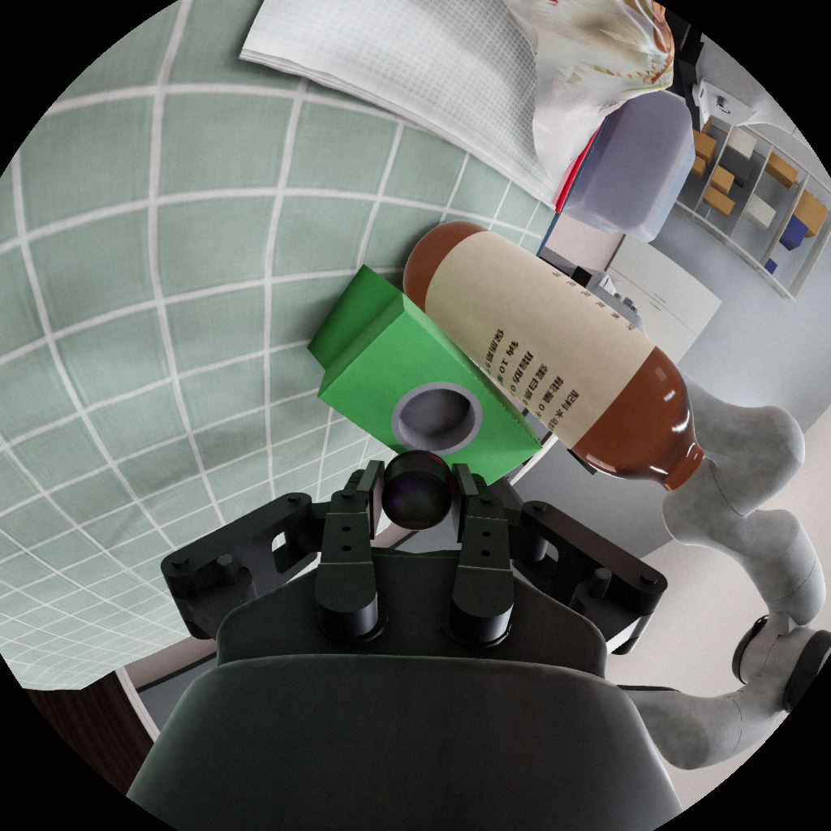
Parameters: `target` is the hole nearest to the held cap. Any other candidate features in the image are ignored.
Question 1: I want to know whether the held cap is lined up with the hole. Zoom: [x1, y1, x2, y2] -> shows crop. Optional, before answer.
[340, 360, 570, 590]
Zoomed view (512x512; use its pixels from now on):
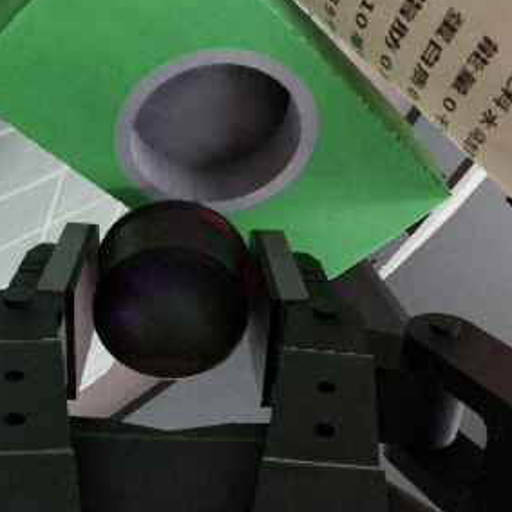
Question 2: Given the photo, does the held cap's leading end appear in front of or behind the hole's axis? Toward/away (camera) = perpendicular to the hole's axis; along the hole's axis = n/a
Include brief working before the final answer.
Leading end at (173, 269), hole at (217, 137)
Gap along the axis ≈ 11.2 mm
Pushed straight in, it lands at (170, 233)
Its miss has a component of 88.4 px away from the viewer
Scale that way ≈ 3.47 px/mm
Offset = 88.4 / 3.47 = 25.5 mm
Answer: behind
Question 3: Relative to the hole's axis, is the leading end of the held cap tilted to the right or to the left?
right
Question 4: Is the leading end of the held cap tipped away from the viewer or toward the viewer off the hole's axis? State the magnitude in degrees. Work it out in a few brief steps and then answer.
Leading end at (173, 269)
20 mm back along its center line: (169, 318)
If it were straight, that would be at (180, 342)
The difference has a component of 21.1 px toward the viewer
At about 3.11 px/mm, that's 21.1 / 3.11 = 6.8 mm
Its tail end leans asin(6.8 / 20) = 20° that way, so its leading end points away from the viewer
Answer: 20° away
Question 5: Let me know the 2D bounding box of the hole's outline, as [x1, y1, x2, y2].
[130, 63, 301, 201]
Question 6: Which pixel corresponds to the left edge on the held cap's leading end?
(97, 276)
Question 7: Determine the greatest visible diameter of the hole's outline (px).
172
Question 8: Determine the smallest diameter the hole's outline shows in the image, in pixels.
136
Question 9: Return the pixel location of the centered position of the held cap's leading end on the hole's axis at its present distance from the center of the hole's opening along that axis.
(223, 172)
